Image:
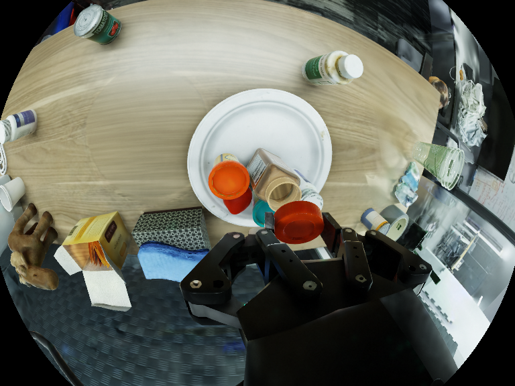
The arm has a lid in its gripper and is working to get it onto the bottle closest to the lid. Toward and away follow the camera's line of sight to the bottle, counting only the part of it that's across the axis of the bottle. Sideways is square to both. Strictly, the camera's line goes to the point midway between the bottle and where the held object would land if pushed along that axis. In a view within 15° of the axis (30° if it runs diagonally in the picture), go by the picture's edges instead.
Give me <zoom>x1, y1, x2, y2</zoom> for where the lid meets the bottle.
<zoom>250, 160, 350, 260</zoom>
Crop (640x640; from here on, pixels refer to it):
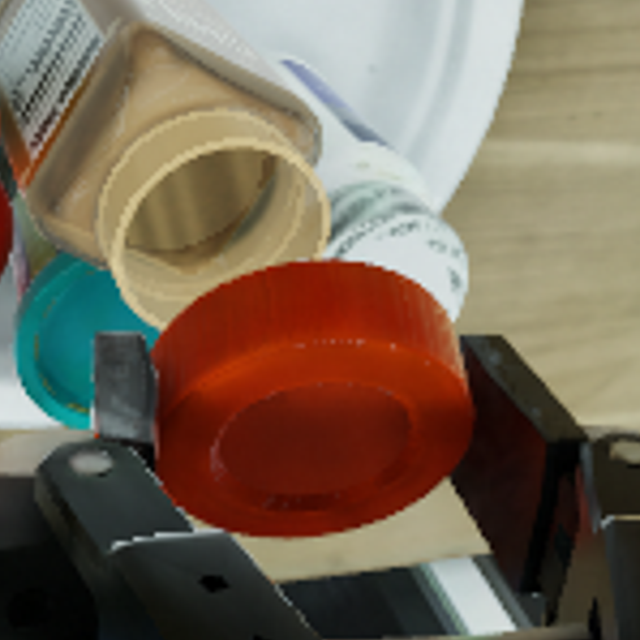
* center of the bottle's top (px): (224, 242)
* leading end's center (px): (302, 371)
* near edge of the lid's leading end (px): (236, 274)
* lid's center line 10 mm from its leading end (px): (312, 427)
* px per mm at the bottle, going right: 6.2
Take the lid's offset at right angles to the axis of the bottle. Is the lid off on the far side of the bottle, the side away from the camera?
Yes
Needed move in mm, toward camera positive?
2 mm
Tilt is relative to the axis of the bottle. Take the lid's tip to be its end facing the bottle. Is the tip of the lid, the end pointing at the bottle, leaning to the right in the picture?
Yes
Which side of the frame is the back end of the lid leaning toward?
Left
